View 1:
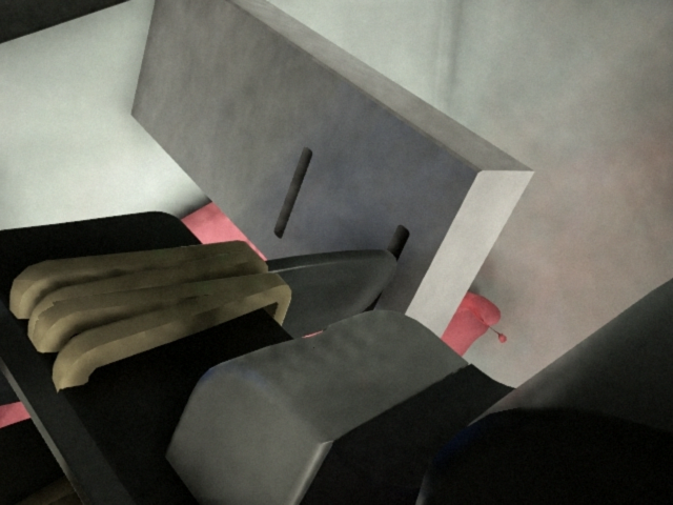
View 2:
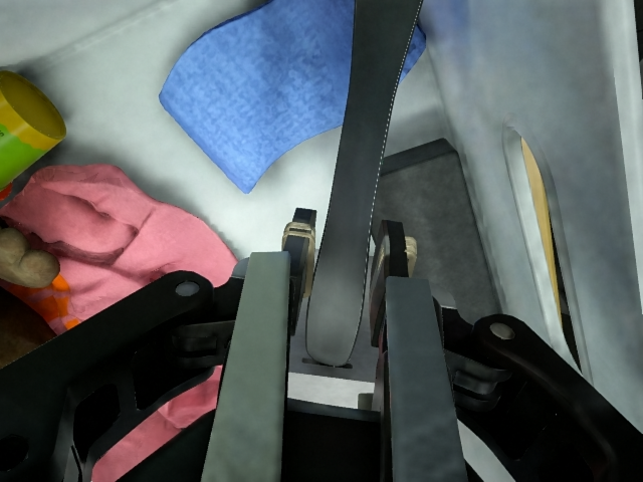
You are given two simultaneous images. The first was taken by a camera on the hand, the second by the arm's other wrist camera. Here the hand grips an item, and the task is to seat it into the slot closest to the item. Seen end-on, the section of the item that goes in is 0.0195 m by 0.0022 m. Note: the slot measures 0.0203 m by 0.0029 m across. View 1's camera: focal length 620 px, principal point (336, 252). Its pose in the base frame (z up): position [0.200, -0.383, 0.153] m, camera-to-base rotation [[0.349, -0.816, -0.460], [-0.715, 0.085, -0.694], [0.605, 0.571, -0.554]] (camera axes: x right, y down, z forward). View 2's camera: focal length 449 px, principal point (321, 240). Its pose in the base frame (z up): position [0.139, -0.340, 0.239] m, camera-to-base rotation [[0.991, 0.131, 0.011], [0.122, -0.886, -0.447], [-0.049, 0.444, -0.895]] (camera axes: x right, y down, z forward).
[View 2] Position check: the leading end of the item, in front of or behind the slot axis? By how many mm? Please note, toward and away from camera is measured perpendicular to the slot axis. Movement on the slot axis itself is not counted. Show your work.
View 2: leading end at (325, 363), slot at (327, 363)
View 1: leading end at (381, 285), slot at (381, 276)
Let g be the gap along the axis, d the offset away from view 2's camera, and s the offset to the right in view 2
s ≈ -0.5 mm
In view 2 it looks 0.0 mm out along the axis: 0.75 g + 0.66 d = 0.0
In view 1 it looks 1.5 mm across the axis (down is positive): -0.74 d - 0.67 s = 1.5
Solving: g = 1.4 mm, d = -1.6 mm
=> 1.6 mm in front
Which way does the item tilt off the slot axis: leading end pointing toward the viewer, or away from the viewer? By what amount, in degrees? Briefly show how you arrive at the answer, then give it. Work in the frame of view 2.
Leading end at (325, 363)
50 mm back along its center line: (344, 252)
If it were straight, that would be at (344, 251)
The difference has a component of 1.0 px toward the viewer
At about 1.35 px/mm, that's 1.0 / 1.35 = 0.7 mm
Its rear end leans asin(0.7 / 50) = 1° that way, so its leading end points away from the viewer
=> 1° away
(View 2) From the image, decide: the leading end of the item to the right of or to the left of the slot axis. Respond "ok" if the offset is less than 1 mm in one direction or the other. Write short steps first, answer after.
Leading end at (325, 363), slot at (327, 363)
Gap along the axis ≈ 1.4 mm
Pushed straight in, it lands at (325, 365)
Its miss has a component of 1.2 px to the left
Scale that way ≈ 2.54 px/mm
Offset = 1.2 / 2.54 = 0.5 mm
=> ok
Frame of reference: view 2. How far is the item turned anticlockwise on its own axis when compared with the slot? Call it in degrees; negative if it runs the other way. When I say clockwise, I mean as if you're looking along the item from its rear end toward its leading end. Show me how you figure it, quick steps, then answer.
Across its leading end, its midline runs from (310, 358) to (341, 367)
Matched to the slot, that would run from (309, 361) to (341, 365)
So it's rolled about 12° clockwise
=> -12
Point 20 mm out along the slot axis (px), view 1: (294, 290)
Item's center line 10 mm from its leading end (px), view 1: (340, 293)
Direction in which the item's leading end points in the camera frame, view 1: [0.70, -0.09, 0.70]
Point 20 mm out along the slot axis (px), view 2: (333, 322)
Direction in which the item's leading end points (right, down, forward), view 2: [-0.12, 0.88, 0.46]
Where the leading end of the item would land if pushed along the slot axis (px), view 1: (386, 284)
